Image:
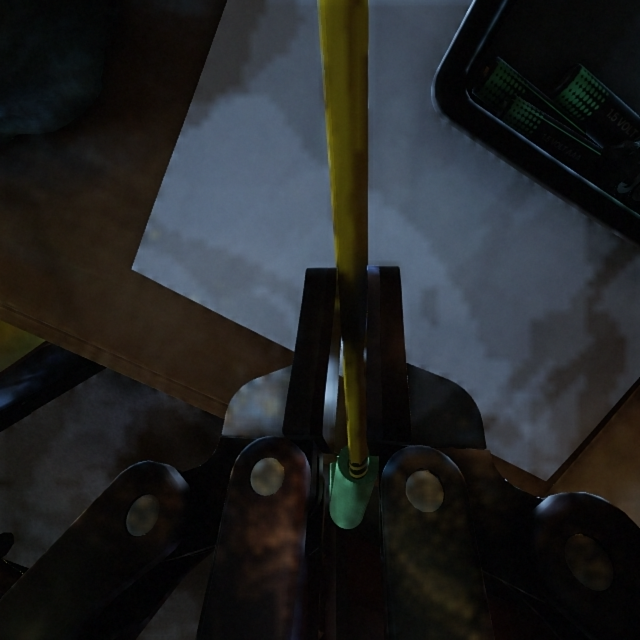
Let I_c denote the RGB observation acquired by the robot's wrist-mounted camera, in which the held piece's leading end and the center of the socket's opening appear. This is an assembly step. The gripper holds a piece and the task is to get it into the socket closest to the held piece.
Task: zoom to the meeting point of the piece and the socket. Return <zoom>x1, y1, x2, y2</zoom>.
<zoom>300, 430, 400, 530</zoom>
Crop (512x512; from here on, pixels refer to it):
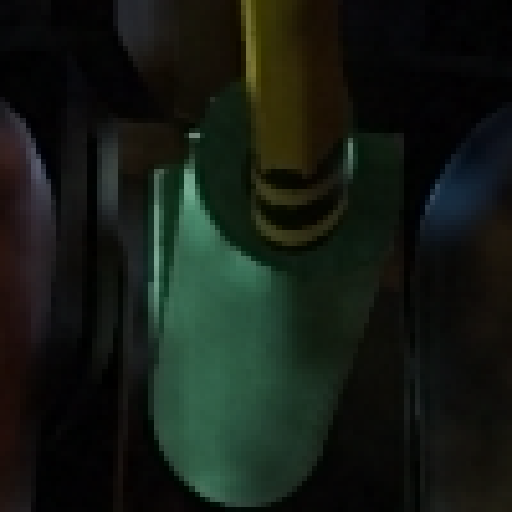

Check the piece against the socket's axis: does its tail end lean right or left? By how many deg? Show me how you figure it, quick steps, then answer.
Leading end at [305, 218]
20 mm back along its center line: [301, 92]
If it were straight, that would be at [338, 94]
The difference has a component of 36.6 px left
At about 13.62 px/mm, that's 36.6 / 13.62 = 2.7 mm
Its tail end leans asin(2.7 / 20) = 8° that way, so its leading end points right
Answer: 8 degrees left

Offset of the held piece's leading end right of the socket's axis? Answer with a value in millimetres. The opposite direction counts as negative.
+1.6

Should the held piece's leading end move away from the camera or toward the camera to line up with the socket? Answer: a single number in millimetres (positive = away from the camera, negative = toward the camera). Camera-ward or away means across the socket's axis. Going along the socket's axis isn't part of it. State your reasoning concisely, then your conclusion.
Leading end at [305, 218], socket at [298, 166]
Gap along the axis ≈ 2.1 mm
Pushed straight in, it lands at [302, 229]
Its miss has a component of 58.6 px toward the camera
Scale that way ≈ 11.28 px/mm
Offset = 58.6 / 11.28 = 5.2 mm
Answer: +5.2
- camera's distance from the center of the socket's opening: 15.5 cm
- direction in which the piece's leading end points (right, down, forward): [0.09, 0.78, 0.62]
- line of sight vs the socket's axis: 28 degrees
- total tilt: 8 degrees
